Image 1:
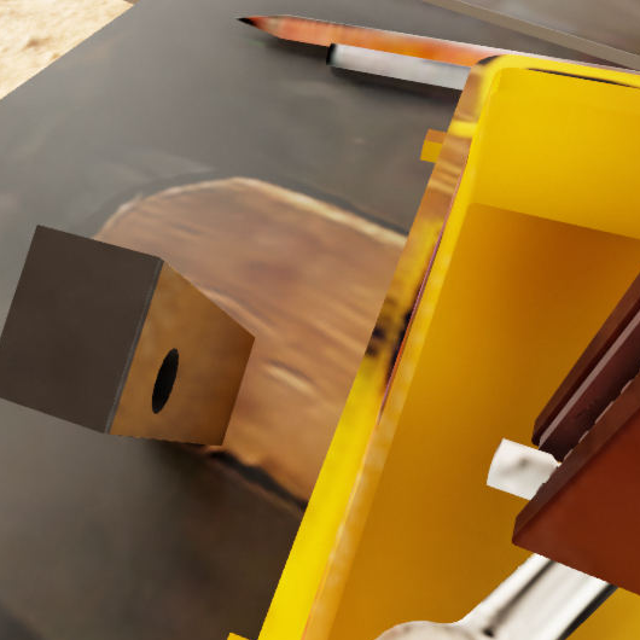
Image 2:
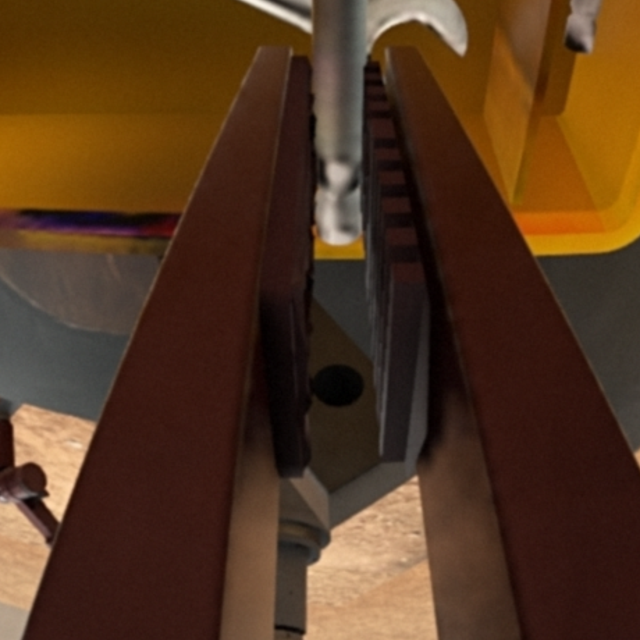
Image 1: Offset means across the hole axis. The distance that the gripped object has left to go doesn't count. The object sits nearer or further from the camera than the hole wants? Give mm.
Nearer, 4.0 mm.
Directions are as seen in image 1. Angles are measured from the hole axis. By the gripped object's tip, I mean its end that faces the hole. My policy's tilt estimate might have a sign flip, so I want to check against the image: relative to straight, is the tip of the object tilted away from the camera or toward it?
The tip is tilted toward the camera.
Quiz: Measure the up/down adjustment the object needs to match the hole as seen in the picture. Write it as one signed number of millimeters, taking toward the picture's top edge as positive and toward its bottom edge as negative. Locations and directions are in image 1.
-2.8 mm
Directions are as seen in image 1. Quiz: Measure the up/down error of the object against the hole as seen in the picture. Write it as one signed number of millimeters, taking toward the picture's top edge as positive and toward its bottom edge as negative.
+2.8 mm
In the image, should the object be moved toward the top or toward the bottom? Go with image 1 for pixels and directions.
Bottom
